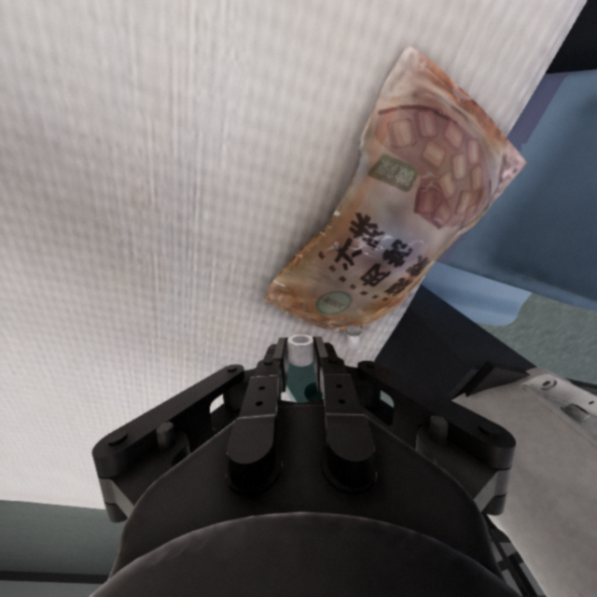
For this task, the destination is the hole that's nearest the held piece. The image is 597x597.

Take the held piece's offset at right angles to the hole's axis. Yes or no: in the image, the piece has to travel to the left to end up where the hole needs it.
No

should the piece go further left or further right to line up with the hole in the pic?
further right

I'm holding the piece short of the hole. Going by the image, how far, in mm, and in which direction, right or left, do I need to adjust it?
8.2 mm, right

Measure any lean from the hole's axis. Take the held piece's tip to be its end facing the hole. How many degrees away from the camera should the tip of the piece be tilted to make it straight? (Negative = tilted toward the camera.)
14°

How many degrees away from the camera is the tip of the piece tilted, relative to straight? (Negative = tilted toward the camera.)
-14°

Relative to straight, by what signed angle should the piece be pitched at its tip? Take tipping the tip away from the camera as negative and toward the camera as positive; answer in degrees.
-14°

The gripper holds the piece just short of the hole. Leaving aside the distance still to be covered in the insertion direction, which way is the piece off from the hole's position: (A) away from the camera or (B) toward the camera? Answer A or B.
B

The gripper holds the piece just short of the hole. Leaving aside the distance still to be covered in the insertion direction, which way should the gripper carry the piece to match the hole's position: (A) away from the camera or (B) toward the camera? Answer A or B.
A

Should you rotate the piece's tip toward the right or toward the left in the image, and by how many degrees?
Toward the right, 8°

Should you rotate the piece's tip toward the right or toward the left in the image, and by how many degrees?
Toward the right, 8°

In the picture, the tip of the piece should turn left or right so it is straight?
right
